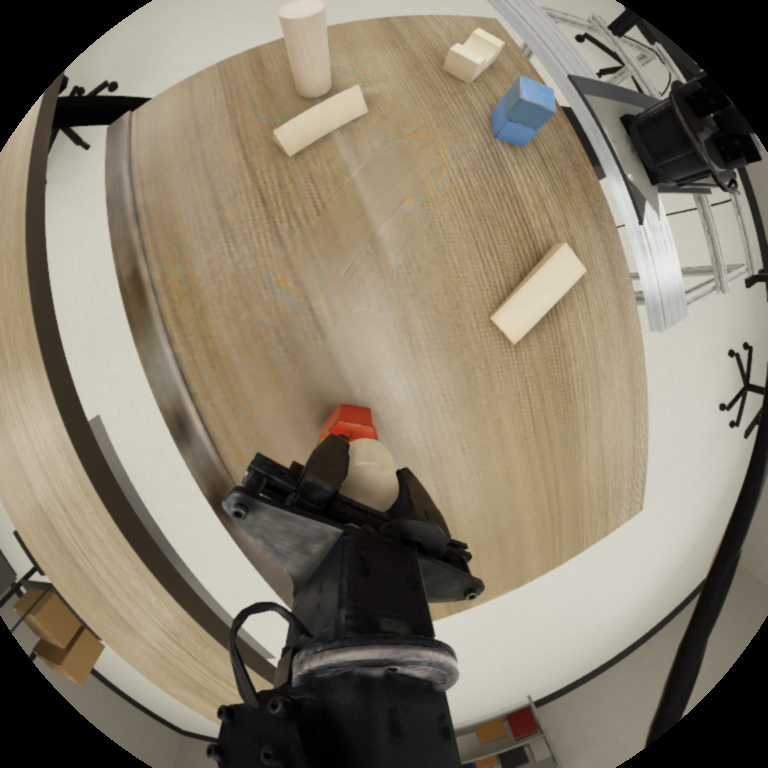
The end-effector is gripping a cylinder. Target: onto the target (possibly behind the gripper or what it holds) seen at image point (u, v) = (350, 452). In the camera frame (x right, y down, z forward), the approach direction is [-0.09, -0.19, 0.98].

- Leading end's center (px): [364, 462]
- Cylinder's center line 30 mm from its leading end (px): [366, 491]
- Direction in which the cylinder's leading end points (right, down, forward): [-0.09, -0.20, 0.98]
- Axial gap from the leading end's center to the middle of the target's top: 21.9 mm
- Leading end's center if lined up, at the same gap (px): [349, 468]
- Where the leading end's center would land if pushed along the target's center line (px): [363, 447]

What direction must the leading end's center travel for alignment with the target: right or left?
Left

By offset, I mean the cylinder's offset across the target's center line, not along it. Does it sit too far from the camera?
No.
